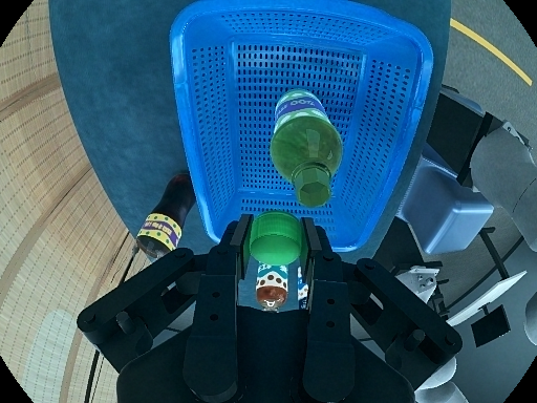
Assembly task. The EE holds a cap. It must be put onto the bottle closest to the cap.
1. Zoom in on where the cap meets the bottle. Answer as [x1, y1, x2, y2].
[190, 120, 380, 310]
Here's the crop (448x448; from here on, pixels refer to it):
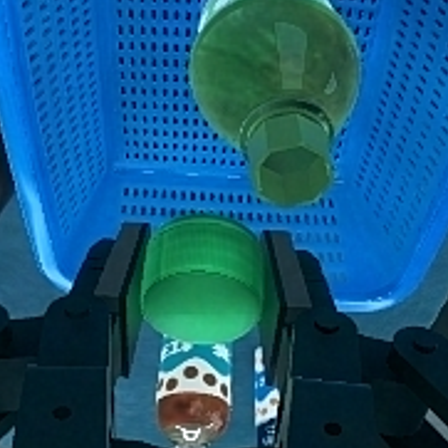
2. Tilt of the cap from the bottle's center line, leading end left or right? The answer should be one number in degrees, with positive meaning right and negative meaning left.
0
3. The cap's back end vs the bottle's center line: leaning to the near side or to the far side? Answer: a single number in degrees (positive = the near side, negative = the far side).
4
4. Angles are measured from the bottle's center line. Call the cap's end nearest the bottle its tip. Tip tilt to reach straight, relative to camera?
4° toward the camera.
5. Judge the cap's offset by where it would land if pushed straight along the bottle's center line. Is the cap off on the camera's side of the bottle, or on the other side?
the other side
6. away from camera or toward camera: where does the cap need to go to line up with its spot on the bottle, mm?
toward camera, 5.4 mm
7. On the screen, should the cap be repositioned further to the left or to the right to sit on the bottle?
It should be repositioned further to the right.
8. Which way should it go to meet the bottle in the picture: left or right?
Right
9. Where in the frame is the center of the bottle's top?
[292, 177]
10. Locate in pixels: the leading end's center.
[204, 257]
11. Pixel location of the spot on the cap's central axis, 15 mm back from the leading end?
[201, 301]
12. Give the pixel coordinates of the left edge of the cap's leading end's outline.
[147, 258]
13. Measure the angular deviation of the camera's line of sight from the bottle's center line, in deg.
40°
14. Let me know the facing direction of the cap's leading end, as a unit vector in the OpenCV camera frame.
[0.07, -0.62, 0.78]
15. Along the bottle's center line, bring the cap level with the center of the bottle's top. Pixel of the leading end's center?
[207, 195]
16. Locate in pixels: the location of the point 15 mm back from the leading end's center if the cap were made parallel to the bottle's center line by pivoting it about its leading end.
[202, 303]
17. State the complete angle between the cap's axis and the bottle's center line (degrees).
4°
